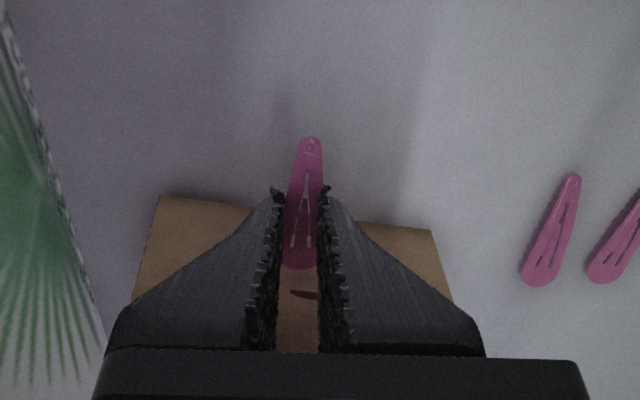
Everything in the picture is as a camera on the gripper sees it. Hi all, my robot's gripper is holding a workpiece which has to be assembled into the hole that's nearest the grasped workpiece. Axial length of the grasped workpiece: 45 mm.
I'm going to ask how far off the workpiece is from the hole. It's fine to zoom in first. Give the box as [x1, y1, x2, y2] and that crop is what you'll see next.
[190, 90, 420, 320]
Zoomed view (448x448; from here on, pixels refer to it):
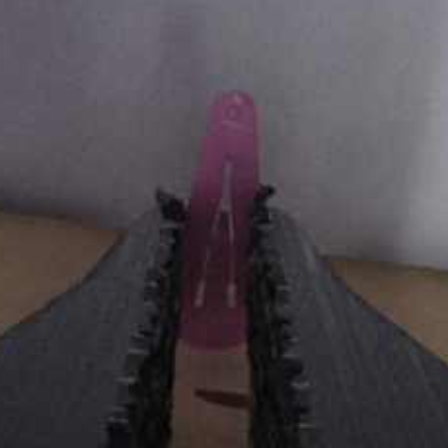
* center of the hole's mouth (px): (241, 401)
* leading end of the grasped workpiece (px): (210, 349)
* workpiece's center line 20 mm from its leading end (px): (220, 248)
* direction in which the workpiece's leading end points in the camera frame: [-0.09, 0.73, 0.68]

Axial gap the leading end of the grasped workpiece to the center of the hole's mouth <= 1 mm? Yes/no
no
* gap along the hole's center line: 5.9 mm

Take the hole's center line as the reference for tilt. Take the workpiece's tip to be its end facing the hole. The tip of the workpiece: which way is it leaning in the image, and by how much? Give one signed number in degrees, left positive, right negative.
-4°

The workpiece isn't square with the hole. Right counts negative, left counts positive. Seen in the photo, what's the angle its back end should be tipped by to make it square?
-4°

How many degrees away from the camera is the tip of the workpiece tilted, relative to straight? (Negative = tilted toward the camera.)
11°

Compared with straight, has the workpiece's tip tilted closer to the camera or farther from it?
Farther from the camera.

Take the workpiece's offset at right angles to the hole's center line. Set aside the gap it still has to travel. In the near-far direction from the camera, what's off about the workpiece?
It's too far from the camera.

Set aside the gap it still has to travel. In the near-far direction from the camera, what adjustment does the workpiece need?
Move it nearer the camera.
